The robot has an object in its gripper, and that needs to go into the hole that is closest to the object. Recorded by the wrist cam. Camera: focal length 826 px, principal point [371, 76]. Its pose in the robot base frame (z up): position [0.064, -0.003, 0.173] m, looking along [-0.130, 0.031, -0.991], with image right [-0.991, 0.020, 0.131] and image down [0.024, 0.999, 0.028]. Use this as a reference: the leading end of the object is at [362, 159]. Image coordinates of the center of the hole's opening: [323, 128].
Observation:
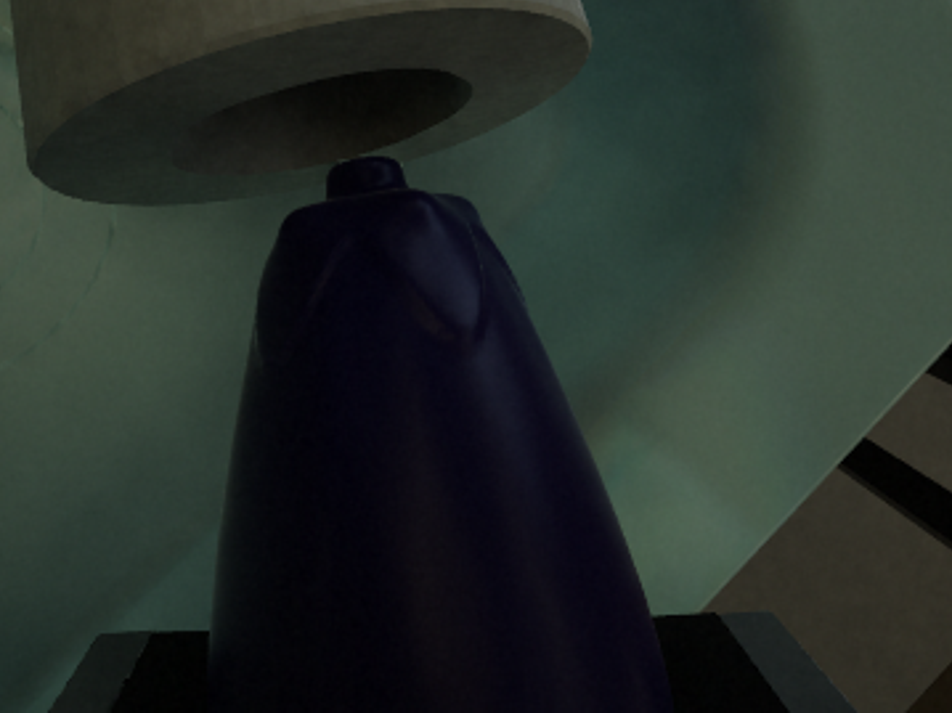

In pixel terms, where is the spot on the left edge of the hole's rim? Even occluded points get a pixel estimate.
[171, 164]
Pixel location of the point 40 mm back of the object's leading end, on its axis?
[431, 644]
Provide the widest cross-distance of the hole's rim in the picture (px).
311 px
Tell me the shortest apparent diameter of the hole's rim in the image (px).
83 px
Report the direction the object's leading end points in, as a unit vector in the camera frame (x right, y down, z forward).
[-0.14, -0.95, 0.27]
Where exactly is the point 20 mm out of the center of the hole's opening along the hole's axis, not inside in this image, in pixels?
[371, 342]
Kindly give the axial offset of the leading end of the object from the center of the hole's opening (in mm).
4 mm
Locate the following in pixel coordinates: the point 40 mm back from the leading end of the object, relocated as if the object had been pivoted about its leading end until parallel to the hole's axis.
[477, 642]
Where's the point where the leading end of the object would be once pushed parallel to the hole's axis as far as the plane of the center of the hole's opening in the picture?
[352, 120]
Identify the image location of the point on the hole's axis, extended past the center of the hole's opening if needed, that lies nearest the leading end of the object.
[332, 167]
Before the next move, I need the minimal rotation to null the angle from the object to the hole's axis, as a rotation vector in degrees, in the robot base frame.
[3, -1, 5]
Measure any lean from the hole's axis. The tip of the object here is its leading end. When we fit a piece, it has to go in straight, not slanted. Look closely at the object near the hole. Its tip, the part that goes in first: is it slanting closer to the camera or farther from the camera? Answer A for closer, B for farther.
A
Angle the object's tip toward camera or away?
away
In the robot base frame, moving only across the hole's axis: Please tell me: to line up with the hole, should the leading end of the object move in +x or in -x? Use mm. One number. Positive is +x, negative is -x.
3
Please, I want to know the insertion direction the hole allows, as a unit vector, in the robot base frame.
[0.17, -0.92, -0.36]
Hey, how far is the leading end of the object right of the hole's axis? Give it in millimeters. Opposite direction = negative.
3
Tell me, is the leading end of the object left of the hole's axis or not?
no
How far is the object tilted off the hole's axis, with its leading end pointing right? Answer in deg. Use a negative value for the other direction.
5
